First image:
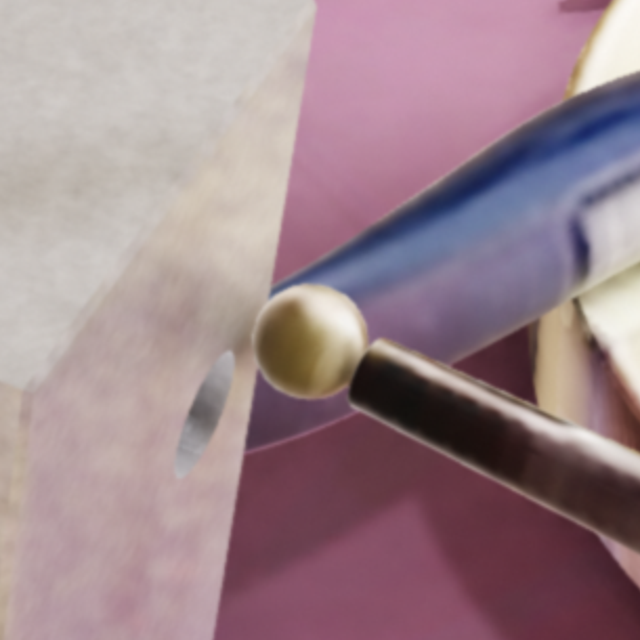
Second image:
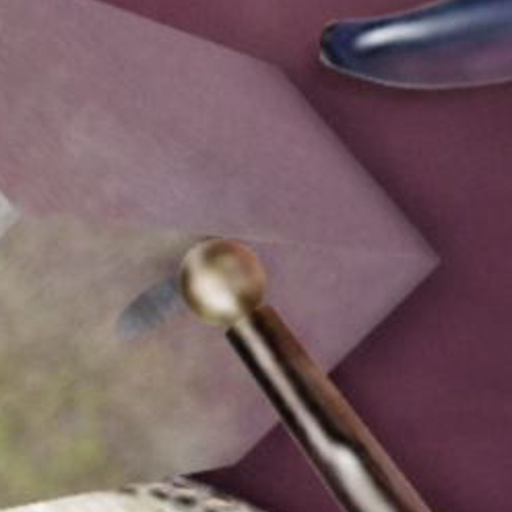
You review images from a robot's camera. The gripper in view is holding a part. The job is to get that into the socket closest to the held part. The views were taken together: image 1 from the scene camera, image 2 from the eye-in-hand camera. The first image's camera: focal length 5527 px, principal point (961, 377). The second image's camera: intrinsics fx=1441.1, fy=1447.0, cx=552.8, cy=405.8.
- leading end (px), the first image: (259, 317)
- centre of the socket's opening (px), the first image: (204, 414)
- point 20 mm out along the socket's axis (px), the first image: (427, 505)
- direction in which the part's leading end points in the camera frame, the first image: [-0.90, -0.42, 0.13]
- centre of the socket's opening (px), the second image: (154, 306)
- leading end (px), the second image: (196, 248)
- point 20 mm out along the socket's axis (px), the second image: (261, 438)
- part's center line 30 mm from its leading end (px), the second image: (357, 462)
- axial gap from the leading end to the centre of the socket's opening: 0.1 mm
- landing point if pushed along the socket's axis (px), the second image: (196, 247)
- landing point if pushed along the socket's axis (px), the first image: (258, 317)
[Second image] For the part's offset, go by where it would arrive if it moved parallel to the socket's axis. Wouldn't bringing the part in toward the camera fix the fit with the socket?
No
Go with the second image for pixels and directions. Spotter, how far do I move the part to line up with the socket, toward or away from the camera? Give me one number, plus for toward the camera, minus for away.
-6.6 mm
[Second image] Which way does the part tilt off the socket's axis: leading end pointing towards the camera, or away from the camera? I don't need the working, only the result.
towards
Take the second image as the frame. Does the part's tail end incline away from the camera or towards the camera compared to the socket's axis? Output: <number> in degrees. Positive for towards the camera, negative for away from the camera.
-3
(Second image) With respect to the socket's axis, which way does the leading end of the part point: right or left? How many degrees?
right, 2°
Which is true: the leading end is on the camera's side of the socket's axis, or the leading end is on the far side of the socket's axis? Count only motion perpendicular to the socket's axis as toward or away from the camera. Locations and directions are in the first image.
far side
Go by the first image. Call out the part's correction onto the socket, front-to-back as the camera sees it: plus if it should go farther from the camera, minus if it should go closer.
-4.5 mm
